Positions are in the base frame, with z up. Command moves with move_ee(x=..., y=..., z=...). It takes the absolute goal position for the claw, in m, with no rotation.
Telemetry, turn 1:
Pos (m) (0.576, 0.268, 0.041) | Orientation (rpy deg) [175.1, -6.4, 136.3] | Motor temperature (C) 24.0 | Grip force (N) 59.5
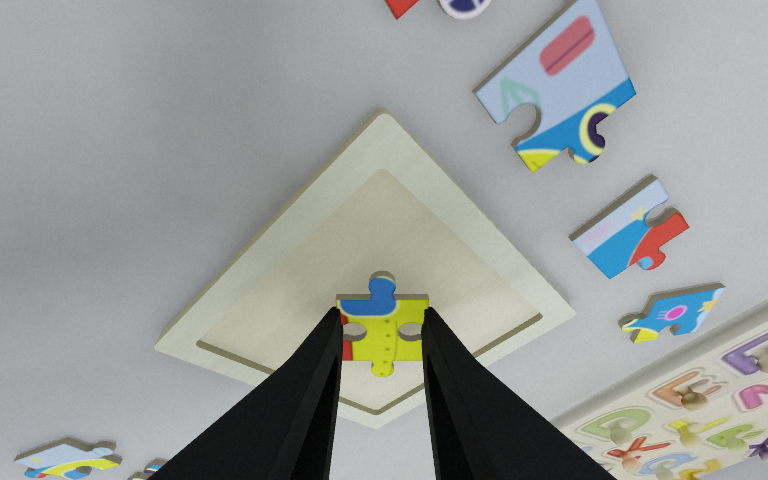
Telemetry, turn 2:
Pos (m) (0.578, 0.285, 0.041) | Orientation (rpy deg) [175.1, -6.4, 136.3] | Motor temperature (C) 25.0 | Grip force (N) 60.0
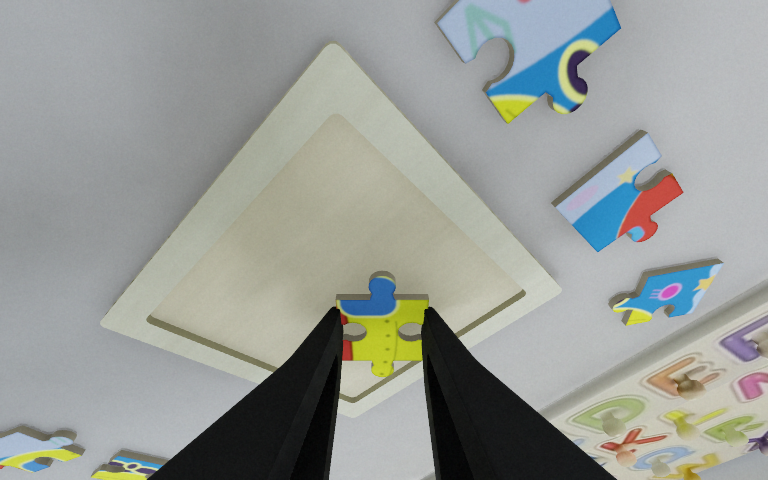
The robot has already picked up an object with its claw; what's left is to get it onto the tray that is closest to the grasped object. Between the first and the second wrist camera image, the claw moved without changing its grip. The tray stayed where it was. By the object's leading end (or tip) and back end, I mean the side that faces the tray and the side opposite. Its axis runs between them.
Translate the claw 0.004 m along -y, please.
move_ee(x=0.578, y=0.281, z=0.041)
